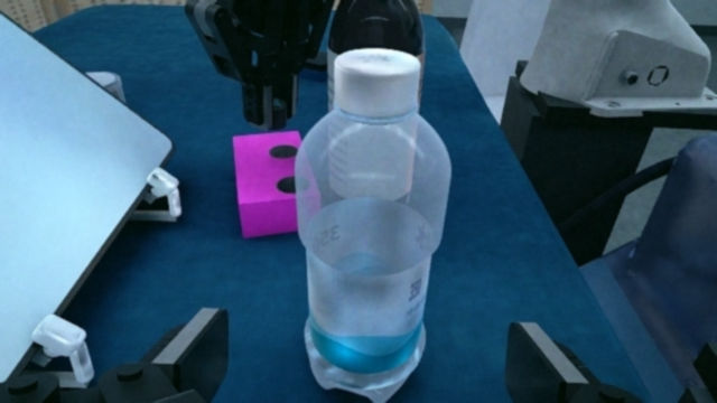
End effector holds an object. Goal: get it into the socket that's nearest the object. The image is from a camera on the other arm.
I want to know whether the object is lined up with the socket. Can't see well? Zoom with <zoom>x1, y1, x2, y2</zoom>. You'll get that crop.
<zoom>220, 100, 340, 220</zoom>
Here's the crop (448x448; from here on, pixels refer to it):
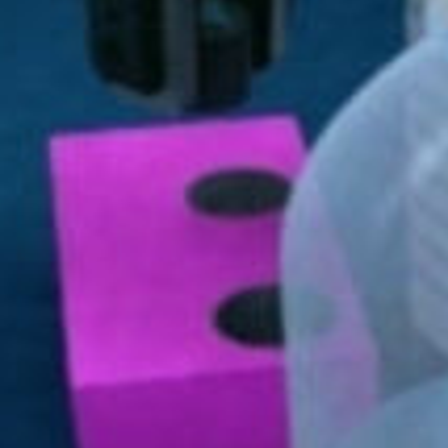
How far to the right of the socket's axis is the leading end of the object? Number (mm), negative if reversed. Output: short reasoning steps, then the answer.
Leading end at (198, 90), socket at (240, 192)
Gap along the axis ≈ 24.0 mm
Pushed straight in, it lands at (207, 188)
Its miss has a component of 32.7 px left
Scale that way ≈ 4.53 px/mm
Offset = 32.7 / 4.53 = 7.2 mm
So: -7.2
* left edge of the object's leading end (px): (146, 90)
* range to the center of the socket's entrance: 39.9 cm
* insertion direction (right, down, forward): [-0.02, 0.83, 0.56]
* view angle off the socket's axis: 62°
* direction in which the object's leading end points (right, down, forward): [-0.09, 0.81, 0.58]
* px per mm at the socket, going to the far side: 2.1
